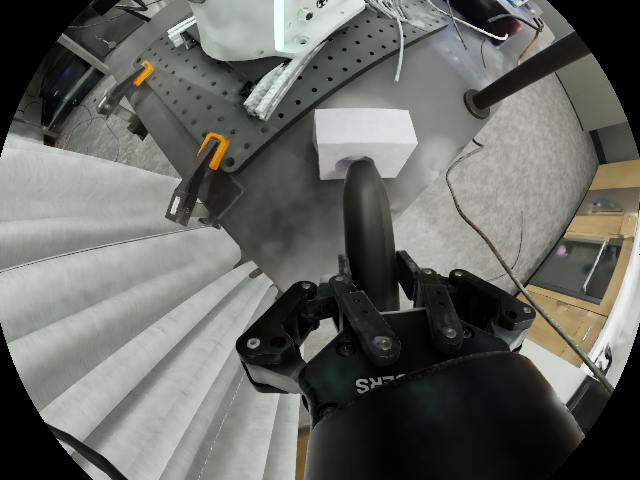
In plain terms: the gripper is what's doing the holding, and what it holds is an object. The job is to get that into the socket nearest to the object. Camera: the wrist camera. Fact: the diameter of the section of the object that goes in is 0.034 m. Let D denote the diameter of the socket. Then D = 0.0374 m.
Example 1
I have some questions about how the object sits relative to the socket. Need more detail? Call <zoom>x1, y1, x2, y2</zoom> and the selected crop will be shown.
<zoom>240, 110, 480, 350</zoom>
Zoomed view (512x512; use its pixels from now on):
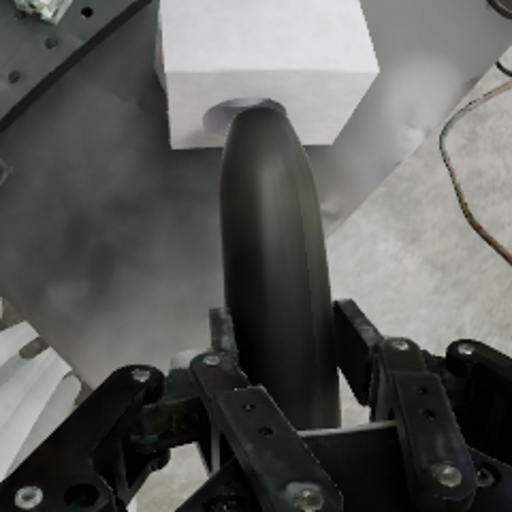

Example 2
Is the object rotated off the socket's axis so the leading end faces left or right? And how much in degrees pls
0.1° right

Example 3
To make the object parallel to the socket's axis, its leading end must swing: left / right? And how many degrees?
0.1° left

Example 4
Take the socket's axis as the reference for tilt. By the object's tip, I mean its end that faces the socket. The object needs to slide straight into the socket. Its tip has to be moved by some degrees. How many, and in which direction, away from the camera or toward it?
5.9 degrees, toward the camera.

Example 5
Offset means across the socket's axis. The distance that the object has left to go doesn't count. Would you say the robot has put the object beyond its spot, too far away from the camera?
No

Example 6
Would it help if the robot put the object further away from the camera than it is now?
Yes
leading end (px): [258, 121]
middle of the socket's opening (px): [244, 118]
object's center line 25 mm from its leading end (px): [265, 174]
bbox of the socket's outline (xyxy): [202, 96, 287, 137]
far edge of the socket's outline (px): [247, 136]
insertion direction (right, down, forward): [-0.05, -0.99, 0.16]
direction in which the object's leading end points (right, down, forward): [-0.03, -0.97, 0.26]
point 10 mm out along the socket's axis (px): [247, 139]
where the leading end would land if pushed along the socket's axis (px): [257, 113]
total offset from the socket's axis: 6.9 mm
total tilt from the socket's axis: 5.9°
